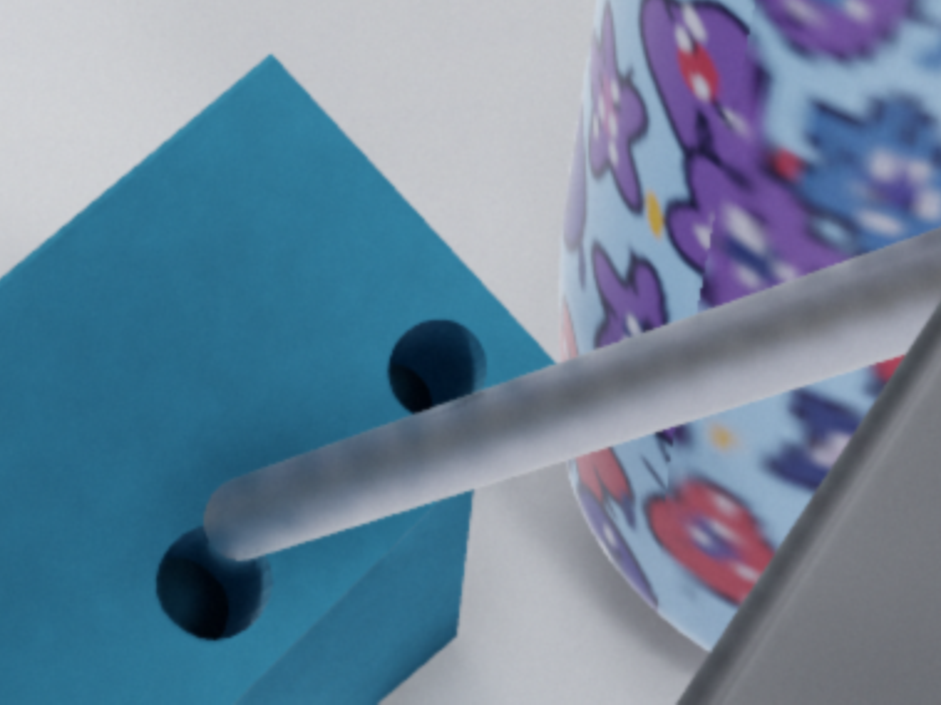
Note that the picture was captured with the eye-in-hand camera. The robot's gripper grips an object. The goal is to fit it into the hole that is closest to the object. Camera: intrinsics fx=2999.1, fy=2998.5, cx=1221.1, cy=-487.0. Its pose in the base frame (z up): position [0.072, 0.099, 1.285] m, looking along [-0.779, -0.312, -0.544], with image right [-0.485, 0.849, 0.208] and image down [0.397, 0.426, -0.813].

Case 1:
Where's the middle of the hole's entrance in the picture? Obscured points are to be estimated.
(214, 581)

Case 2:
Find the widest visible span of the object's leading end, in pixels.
83 px

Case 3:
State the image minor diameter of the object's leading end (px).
76 px

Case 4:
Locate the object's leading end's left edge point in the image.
(202, 514)

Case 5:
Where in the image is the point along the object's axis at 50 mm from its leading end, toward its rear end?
(564, 382)

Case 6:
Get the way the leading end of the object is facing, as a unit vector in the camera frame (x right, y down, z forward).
[-0.63, 0.40, 0.67]

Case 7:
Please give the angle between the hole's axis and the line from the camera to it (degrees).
11°

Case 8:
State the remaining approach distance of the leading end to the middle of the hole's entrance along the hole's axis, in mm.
Hard to tell when looking along the axis: about 14 to 43 mm. A look from the side would help.

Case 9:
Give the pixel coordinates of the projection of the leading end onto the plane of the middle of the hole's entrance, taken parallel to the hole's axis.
(187, 562)

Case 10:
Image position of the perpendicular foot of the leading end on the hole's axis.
(270, 540)

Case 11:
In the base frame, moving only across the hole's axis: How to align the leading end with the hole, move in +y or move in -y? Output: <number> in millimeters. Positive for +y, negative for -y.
+2.4

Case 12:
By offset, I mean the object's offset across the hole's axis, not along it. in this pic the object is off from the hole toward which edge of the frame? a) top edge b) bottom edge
a

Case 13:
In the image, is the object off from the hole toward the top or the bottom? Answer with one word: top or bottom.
top

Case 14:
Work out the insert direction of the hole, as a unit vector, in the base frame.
[-0.25, -0.45, -0.86]

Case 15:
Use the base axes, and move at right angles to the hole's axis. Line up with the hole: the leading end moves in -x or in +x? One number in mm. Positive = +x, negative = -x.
-0.6

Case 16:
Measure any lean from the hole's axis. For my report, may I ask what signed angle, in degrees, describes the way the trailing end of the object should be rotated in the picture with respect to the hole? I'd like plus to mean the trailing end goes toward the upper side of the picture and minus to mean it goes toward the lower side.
-3°

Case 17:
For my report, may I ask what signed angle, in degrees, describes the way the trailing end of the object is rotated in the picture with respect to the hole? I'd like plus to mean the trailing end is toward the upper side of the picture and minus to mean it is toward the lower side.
+3°

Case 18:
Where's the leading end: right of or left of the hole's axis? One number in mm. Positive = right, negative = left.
-2.4

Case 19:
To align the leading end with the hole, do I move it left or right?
Right

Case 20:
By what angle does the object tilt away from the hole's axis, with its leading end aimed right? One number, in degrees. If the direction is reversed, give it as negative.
-13

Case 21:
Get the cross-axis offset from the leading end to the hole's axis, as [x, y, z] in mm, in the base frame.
[-0.6, 2.4, -1.1]
